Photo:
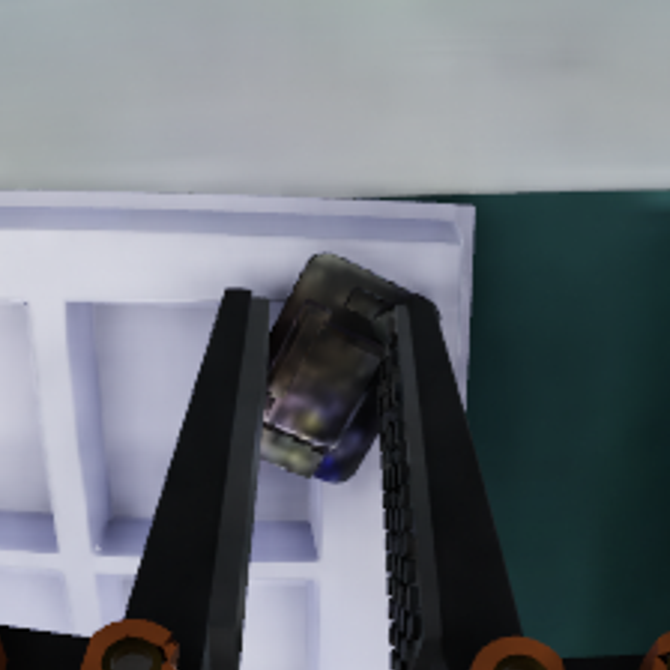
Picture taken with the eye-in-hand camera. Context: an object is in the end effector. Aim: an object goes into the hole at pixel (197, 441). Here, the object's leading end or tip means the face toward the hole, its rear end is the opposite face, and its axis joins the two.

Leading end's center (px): (331, 372)
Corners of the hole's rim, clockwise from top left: (63, 300), (326, 302), (320, 561), (91, 555)
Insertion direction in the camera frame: [-0.01, -0.30, 0.95]
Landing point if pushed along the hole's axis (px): (330, 368)

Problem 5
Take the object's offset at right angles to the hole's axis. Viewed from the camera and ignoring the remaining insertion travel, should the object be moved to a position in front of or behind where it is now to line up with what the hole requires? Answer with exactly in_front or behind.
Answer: behind

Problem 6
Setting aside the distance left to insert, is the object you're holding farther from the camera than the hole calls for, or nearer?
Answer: Nearer

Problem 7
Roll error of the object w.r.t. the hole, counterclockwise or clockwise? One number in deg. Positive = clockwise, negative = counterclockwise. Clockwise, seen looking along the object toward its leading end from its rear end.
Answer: +26

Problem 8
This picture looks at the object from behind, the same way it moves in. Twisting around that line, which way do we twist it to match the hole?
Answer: Counterclockwise.

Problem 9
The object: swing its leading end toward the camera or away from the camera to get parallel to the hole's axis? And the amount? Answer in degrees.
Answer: 1° toward

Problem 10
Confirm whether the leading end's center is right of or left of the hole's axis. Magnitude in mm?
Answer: 23.3 mm right

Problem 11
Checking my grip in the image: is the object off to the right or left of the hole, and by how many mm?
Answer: Right, 23.3 mm

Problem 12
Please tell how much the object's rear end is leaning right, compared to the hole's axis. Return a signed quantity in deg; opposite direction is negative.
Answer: -1
